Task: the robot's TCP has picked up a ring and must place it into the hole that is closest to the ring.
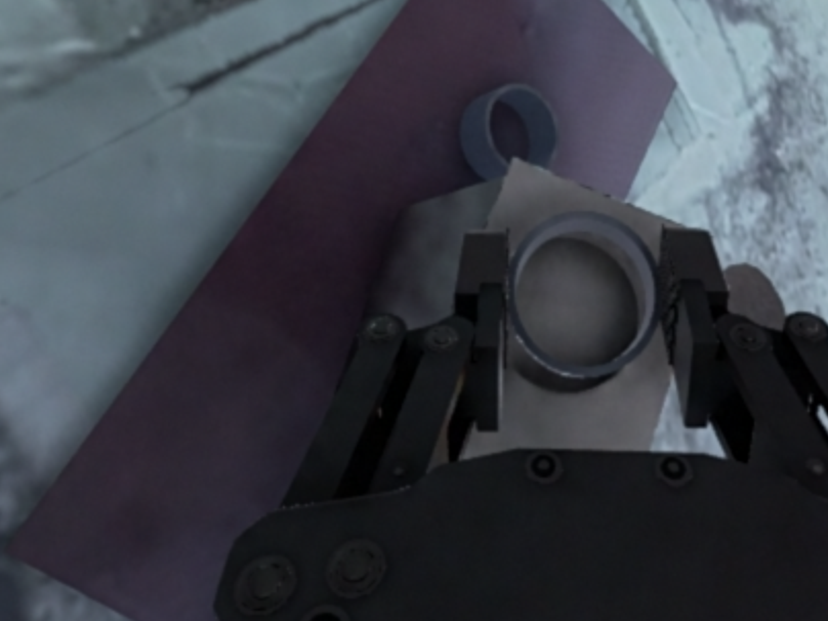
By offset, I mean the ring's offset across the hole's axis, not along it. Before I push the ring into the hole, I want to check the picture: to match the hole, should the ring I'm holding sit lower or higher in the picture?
lower
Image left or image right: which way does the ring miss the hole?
Image right
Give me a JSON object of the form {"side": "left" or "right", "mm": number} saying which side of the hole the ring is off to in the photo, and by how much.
{"side": "right", "mm": 2.6}
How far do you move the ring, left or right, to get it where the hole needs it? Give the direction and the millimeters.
2.6 mm left
